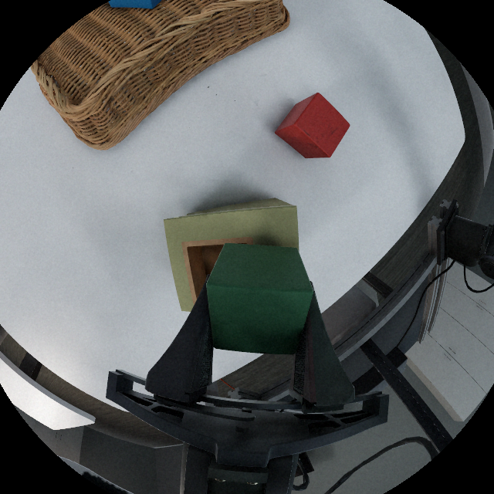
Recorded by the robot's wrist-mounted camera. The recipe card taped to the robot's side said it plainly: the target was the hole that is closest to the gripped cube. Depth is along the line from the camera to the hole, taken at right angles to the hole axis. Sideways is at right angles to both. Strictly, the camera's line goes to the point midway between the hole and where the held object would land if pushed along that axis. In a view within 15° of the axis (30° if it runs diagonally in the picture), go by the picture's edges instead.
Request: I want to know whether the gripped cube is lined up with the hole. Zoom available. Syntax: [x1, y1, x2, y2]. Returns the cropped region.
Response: [180, 150, 400, 370]
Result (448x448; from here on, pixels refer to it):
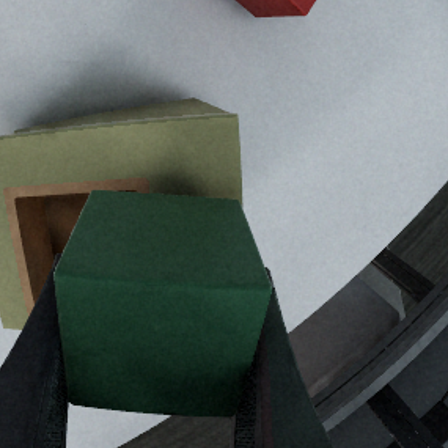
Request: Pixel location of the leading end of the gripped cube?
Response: (161, 257)
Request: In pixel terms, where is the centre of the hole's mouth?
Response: (81, 255)
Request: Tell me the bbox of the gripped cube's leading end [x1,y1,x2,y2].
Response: [91, 188, 240, 314]
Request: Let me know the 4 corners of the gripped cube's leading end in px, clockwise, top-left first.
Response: (91, 188), (240, 198), (220, 314), (93, 305)
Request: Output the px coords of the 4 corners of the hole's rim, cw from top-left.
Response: (14, 197), (138, 189), (149, 311), (34, 309)
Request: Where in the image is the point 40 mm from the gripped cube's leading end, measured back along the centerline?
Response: (155, 334)
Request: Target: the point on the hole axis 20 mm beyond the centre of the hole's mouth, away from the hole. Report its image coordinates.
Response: (65, 275)
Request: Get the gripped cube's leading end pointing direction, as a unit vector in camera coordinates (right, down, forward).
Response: [0.09, -0.39, 0.91]
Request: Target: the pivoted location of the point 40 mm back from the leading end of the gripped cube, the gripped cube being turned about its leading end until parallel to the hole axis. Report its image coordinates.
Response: (146, 313)
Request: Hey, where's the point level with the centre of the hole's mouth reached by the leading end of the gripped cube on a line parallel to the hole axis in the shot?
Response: (164, 246)
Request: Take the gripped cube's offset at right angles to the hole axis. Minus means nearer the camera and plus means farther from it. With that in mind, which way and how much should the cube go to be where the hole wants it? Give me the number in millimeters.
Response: +20.3 mm
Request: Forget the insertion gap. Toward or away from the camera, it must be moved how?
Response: Away from the camera
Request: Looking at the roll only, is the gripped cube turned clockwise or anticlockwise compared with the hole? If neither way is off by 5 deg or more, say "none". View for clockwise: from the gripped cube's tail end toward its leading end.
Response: Clockwise
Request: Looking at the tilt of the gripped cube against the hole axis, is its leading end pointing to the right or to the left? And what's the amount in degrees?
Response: Left, 8 deg
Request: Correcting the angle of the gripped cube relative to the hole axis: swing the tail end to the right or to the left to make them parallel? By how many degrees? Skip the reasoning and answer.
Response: Left, 8 deg
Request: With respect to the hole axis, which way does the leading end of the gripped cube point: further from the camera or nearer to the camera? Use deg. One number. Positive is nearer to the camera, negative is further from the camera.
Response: 7
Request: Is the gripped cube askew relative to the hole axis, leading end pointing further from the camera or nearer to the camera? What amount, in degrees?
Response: Nearer, 7 deg
